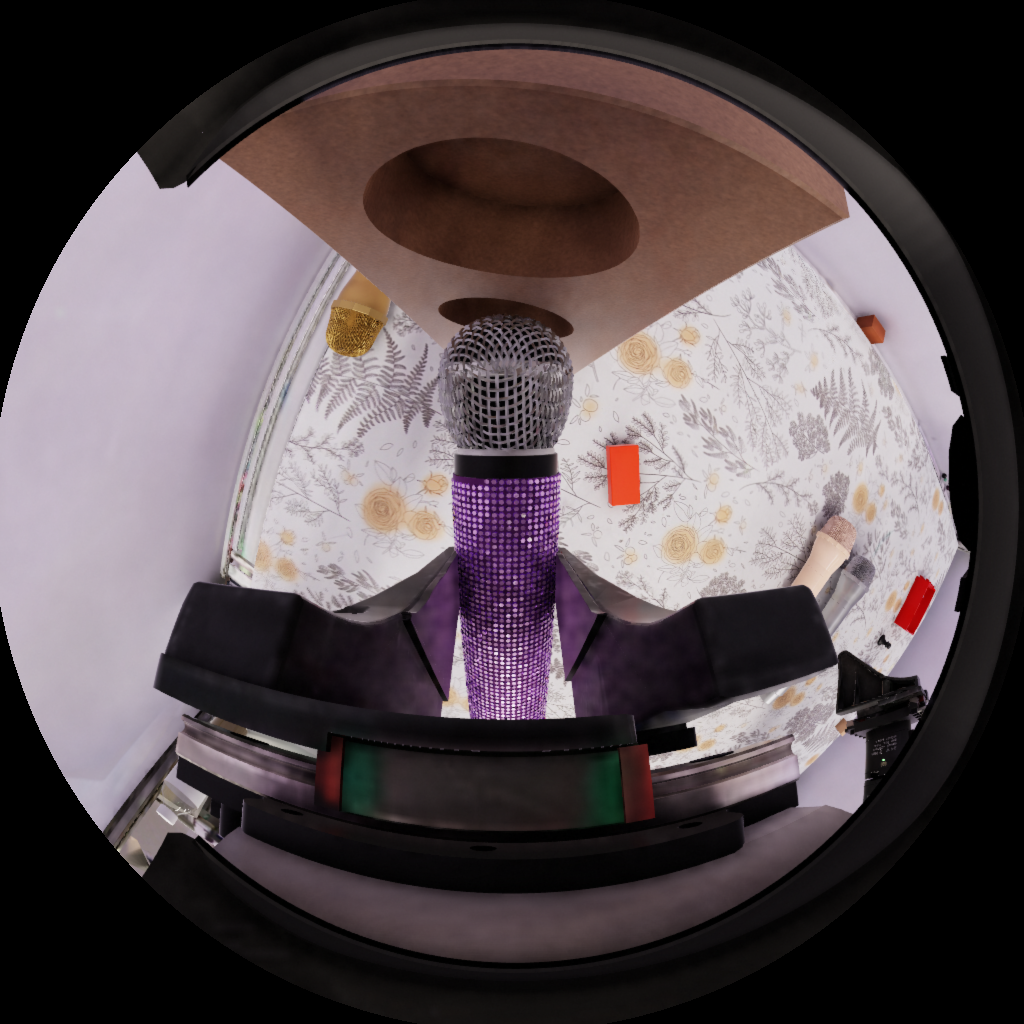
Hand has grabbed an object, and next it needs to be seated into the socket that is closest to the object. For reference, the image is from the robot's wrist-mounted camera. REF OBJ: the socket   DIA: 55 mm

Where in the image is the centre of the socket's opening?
[505, 320]
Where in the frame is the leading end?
[505, 317]
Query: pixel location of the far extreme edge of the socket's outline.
[503, 334]
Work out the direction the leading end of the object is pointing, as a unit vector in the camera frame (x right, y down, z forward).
[0.00, -0.97, -0.23]
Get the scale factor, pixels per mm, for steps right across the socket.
2.5
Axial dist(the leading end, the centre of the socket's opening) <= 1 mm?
yes
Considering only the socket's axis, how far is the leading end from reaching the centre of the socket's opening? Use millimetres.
0.7 mm
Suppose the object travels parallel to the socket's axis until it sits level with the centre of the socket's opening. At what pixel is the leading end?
[506, 315]
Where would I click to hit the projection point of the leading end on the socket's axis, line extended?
[505, 322]
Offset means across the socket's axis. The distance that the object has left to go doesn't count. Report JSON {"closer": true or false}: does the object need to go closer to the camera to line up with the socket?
{"closer": false}
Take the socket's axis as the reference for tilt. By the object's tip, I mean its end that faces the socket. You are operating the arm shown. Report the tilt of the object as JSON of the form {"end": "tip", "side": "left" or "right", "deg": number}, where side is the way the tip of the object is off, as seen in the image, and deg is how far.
{"end": "tip", "side": "left", "deg": 9.2}
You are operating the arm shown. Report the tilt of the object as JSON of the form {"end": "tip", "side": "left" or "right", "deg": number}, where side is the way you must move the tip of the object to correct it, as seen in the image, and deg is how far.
{"end": "tip", "side": "right", "deg": 9.2}
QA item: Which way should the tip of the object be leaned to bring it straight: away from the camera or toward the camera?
The tip should be leaned 2.4° toward the camera.
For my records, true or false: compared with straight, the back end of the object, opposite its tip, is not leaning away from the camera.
True
